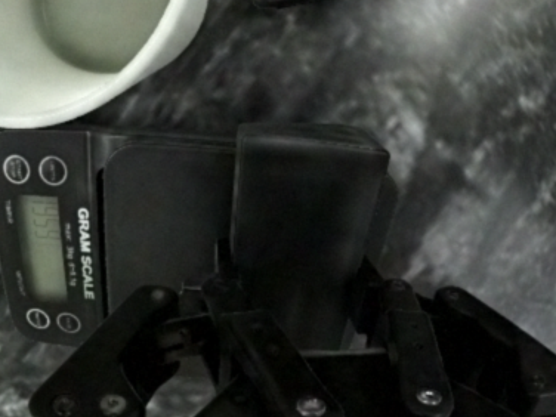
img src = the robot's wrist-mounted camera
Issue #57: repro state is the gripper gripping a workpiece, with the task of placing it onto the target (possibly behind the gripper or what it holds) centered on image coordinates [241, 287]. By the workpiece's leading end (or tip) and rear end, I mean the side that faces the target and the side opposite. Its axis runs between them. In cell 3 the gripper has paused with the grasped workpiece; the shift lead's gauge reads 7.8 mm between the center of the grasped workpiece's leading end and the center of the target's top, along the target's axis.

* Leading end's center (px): [283, 264]
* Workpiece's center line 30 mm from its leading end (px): [294, 307]
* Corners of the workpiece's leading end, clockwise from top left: [238, 115], [363, 126], [309, 367], [218, 366]
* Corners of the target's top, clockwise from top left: [101, 141], [406, 173], [335, 386], [112, 370]
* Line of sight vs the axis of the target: 34 degrees
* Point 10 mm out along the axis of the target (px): [242, 300]
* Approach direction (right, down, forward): [0.04, -0.49, 0.87]
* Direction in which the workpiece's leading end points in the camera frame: [0.02, -0.49, 0.87]
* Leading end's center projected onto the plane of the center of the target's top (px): [281, 255]
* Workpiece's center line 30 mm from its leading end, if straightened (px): [293, 307]
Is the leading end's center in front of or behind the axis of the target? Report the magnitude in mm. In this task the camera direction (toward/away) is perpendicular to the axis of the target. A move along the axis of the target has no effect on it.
In front, 13.9 mm
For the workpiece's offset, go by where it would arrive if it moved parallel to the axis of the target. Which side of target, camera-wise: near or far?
Near.
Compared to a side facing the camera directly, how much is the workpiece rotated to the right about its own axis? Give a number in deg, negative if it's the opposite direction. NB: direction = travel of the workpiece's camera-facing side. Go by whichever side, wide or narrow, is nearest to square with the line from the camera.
21
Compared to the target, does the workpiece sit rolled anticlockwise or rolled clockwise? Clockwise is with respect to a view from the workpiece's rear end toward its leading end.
Anticlockwise
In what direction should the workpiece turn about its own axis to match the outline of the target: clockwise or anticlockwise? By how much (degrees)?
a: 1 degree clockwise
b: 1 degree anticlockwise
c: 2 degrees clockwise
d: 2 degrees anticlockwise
c
